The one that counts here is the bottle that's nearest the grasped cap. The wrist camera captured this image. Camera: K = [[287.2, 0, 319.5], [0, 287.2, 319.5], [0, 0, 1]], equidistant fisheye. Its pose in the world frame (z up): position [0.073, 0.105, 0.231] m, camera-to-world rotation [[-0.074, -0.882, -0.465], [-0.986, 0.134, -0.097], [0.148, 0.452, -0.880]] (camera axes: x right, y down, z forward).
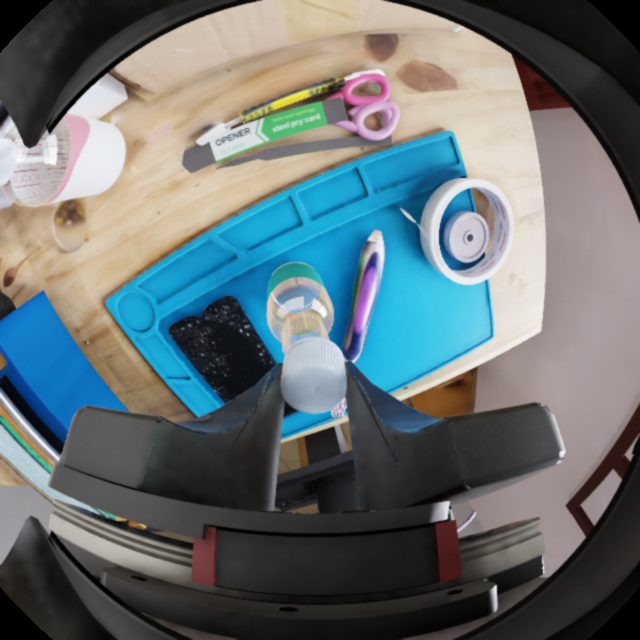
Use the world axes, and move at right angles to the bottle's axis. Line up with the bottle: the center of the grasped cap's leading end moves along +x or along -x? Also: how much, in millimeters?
+x, 5.3 mm
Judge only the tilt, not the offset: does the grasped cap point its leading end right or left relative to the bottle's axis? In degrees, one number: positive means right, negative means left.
8
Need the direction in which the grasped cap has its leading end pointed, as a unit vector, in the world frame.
[-0.04, -0.14, -0.99]
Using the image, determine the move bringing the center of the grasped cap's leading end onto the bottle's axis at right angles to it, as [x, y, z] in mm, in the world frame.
[5.3, 2.4, 0.0]
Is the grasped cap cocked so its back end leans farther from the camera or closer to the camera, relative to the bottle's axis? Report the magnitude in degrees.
closer, 3°
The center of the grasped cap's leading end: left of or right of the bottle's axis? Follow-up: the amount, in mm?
right, 1.9 mm
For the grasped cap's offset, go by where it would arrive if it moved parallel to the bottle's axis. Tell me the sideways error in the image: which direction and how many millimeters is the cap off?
Right, 1.9 mm
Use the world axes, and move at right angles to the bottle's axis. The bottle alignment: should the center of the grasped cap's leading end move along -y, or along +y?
+y
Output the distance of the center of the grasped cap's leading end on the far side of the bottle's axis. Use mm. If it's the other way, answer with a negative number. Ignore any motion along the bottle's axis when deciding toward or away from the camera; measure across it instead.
5.5
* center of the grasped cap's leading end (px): (314,362)
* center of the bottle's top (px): (307,349)
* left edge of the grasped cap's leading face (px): (284,366)
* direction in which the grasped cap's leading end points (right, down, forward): [-0.01, -0.43, 0.90]
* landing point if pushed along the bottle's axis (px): (312,357)
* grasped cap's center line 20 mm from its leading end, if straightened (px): (319,387)
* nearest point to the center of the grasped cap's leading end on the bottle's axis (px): (308,355)
